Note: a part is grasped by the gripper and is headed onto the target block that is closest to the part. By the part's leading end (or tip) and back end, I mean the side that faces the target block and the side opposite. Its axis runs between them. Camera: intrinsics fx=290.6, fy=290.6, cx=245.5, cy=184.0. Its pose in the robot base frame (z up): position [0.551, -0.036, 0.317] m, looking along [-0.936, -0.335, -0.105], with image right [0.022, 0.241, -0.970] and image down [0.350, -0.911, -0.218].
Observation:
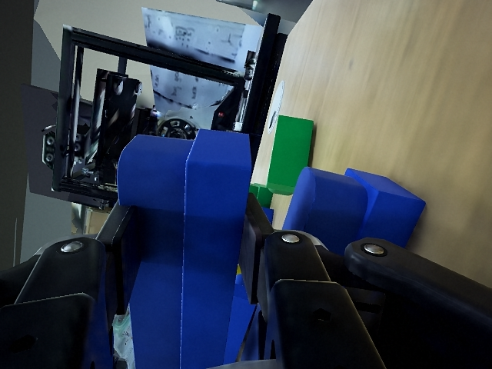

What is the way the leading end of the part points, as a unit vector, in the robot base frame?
[-0.02, 0.12, -0.99]
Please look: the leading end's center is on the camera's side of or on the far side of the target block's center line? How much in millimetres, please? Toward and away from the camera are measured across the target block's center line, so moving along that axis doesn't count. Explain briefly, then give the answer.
Leading end at [231, 283], target block at [269, 294]
Gap along the axis ≈ 19.2 mm
Pushed straight on, it lands at [273, 291]
Its miss has a component of 3.6 px towards the camera
Scale that way ≈ 0.56 px/mm
Offset = 3.6 / 0.56 = 6.4 mm
Final answer: Camera's side, 6.4 mm
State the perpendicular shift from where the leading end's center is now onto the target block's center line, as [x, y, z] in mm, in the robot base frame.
[-3.8, -5.4, 0.0]
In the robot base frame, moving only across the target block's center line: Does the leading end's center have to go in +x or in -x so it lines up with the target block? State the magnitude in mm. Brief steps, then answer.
Move down in the image ≈ 1.8 mm, along [0.63, -0.78, 0.00]
Move away from the camera ≈ 6.4 mm, along [-0.78, -0.63, 0.00]
x: 1.8 × 0.63 + 6.4 × -0.78 = -3.9 mm
Final answer: -x, 3.9 mm
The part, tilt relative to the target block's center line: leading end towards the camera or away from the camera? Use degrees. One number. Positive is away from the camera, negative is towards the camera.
-4
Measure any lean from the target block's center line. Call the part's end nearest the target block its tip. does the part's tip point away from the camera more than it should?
no
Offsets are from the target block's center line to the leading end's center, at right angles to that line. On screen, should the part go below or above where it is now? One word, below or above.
below
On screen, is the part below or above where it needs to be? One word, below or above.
above
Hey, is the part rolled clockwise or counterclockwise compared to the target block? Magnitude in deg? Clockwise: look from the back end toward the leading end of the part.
Clockwise, 9 degrees
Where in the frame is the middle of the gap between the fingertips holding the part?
[191, 219]
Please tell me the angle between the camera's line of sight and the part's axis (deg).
87 degrees
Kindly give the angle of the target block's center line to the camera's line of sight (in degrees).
76 degrees
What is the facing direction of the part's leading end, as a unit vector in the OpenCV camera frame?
[0.99, 0.10, 0.08]
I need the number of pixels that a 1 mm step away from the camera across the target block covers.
0.5
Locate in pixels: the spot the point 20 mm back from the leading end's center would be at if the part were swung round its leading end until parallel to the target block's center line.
[186, 275]
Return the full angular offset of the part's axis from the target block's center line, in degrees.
7 degrees
